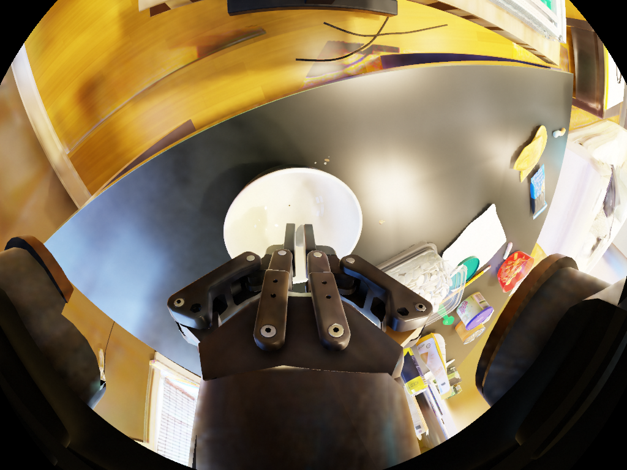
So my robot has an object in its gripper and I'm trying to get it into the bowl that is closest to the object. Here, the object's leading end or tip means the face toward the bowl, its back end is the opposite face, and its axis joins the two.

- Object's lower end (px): [301, 234]
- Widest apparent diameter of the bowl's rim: 134 px
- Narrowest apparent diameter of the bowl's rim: 107 px
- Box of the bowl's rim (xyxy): [226, 172, 359, 282]
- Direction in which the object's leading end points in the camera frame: [-0.13, -0.54, 0.83]
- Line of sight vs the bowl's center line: 38°
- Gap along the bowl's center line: 8.1 mm
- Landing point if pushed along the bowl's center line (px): [299, 228]
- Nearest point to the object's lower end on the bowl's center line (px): [297, 242]
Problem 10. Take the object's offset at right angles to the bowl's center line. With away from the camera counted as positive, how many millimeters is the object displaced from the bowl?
-6.4 mm
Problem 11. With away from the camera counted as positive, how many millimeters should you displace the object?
6.4 mm
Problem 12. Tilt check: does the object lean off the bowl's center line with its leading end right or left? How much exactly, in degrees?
4° right
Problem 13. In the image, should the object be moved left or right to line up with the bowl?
Left
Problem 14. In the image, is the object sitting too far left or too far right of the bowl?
Right
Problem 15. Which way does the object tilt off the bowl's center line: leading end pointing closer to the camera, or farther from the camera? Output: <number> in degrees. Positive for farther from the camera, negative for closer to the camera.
5
